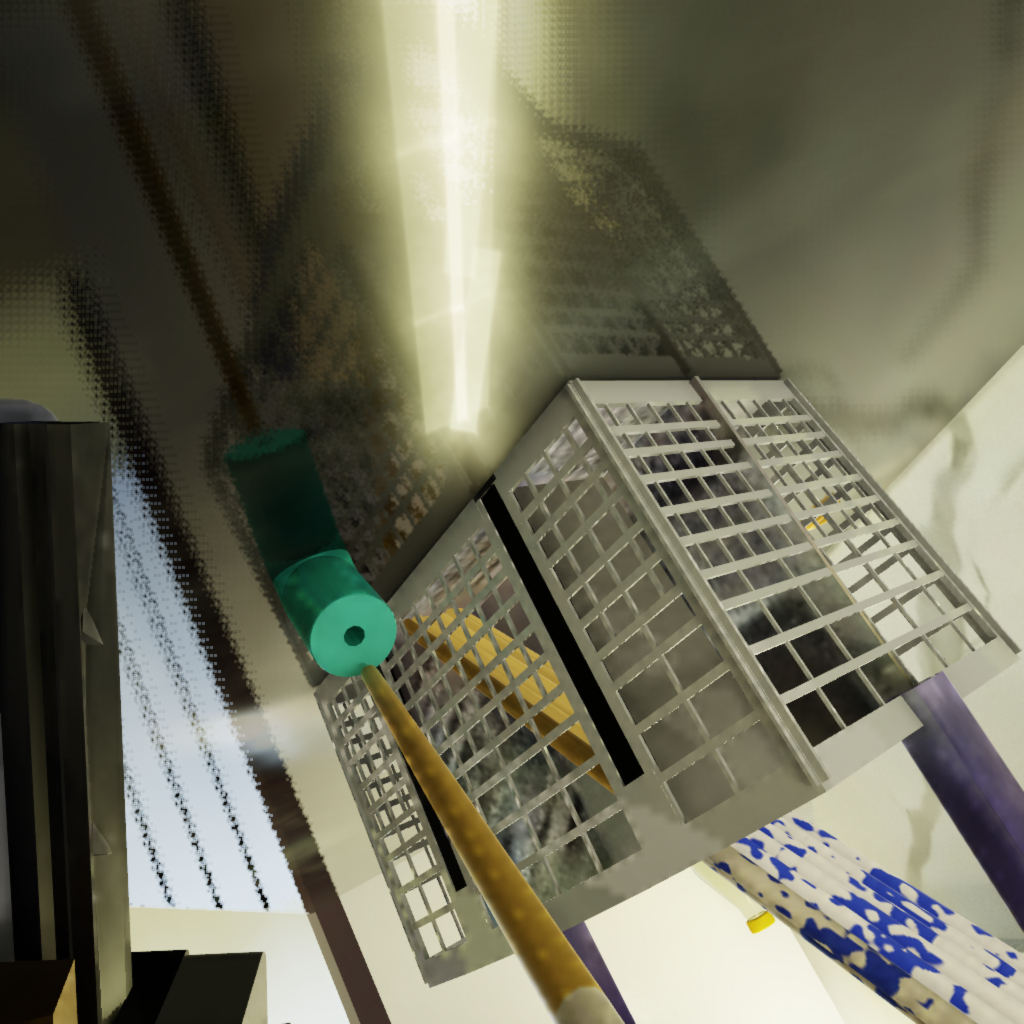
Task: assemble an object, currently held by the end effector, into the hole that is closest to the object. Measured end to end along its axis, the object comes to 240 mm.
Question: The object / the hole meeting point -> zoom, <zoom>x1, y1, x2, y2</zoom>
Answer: <zoom>290, 600, 440, 750</zoom>
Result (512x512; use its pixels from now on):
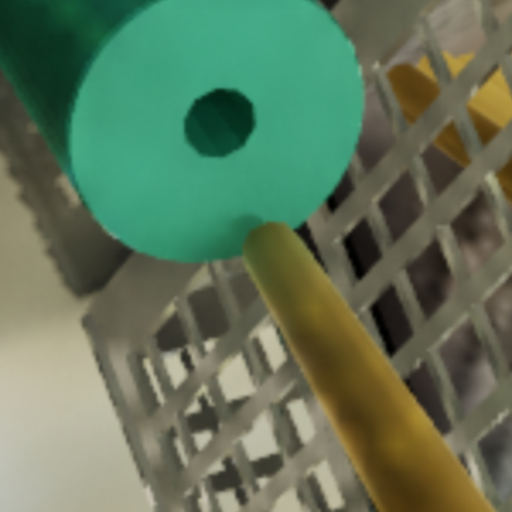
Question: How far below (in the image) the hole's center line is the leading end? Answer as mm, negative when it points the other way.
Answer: 10
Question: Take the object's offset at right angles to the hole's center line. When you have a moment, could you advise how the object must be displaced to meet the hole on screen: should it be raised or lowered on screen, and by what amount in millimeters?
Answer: Raised, 10 mm
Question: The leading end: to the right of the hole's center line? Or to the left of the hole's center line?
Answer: right
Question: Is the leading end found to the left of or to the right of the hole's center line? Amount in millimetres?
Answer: right, 2 mm
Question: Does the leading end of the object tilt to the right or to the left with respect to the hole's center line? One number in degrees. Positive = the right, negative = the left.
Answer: 6
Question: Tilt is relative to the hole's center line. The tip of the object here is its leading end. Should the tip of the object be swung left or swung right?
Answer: It should be swung left.
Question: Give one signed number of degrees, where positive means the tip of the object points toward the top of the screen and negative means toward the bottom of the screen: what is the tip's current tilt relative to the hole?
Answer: -9
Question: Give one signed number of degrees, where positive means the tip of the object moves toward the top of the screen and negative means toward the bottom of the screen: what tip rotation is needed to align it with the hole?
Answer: 9
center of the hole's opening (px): [219, 123]
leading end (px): [268, 246]
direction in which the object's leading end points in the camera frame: [-0.33, -0.12, 0.94]
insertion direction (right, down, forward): [-0.43, -0.26, 0.86]
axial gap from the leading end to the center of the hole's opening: 4 mm
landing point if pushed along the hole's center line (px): [255, 227]
